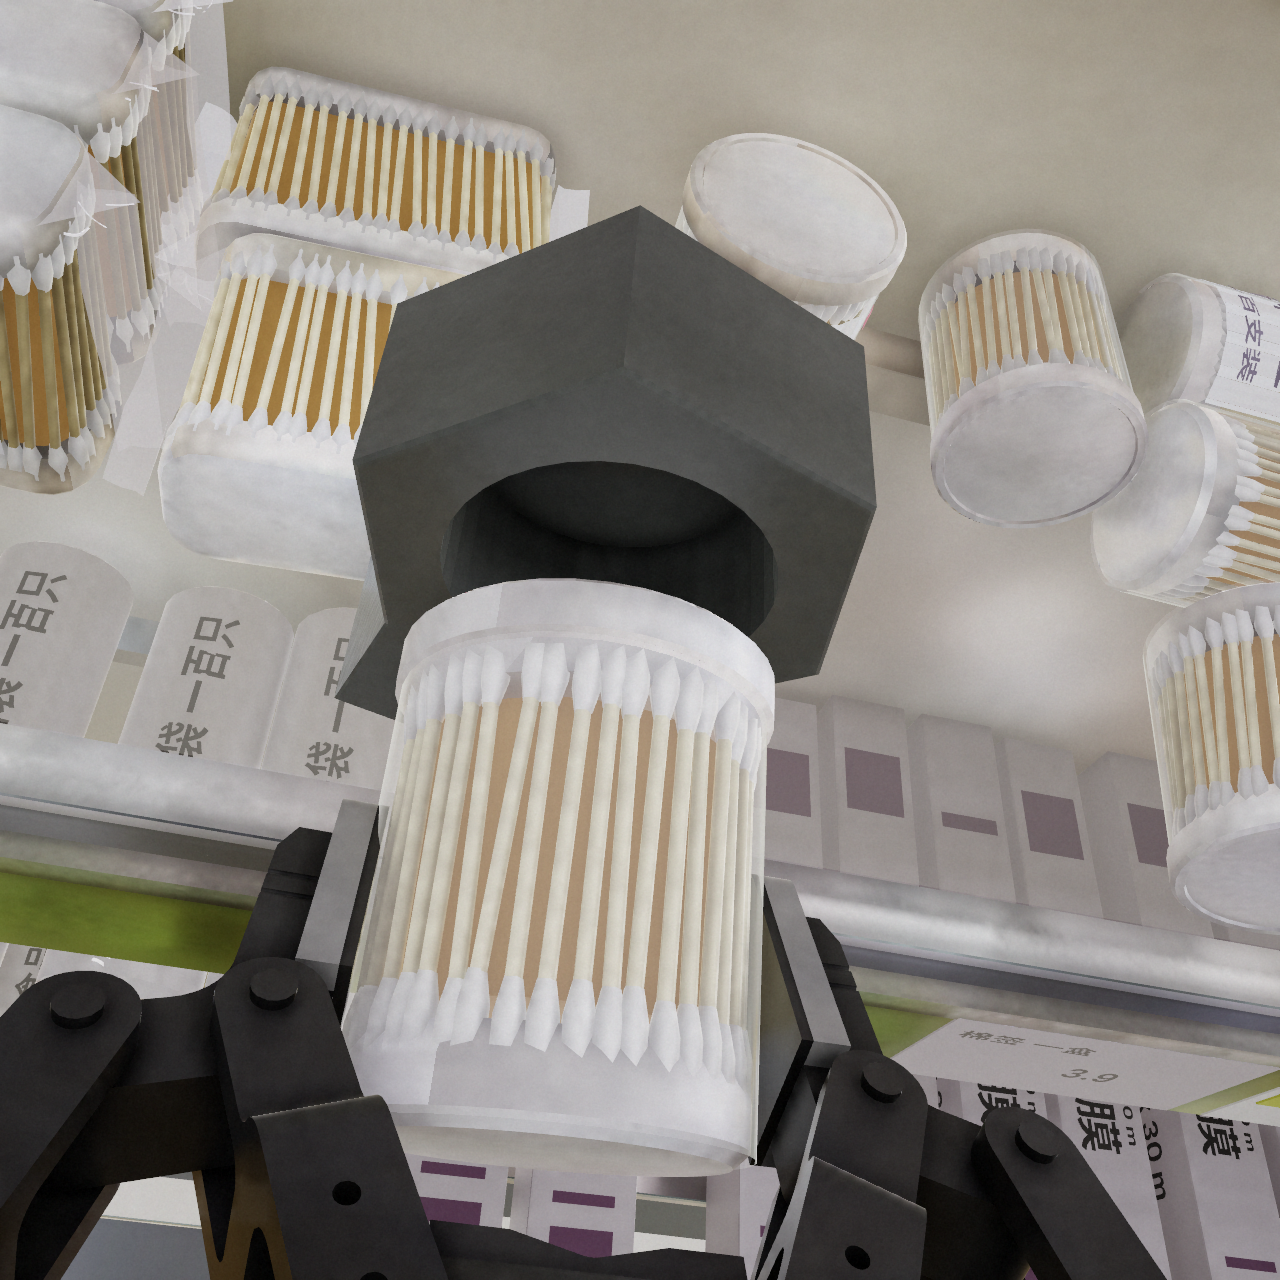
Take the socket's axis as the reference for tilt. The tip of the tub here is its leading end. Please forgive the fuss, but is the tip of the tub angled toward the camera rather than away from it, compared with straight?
Yes
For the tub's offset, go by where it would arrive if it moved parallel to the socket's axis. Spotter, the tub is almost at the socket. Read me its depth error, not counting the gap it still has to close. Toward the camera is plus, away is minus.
+6.6 mm
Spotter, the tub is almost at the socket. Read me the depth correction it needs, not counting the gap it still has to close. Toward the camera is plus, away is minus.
-6.6 mm
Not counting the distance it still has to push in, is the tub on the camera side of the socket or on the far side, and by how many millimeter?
On the camera side, 6.6 mm.
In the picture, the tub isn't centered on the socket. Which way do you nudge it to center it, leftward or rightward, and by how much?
Rightward, 1.7 mm
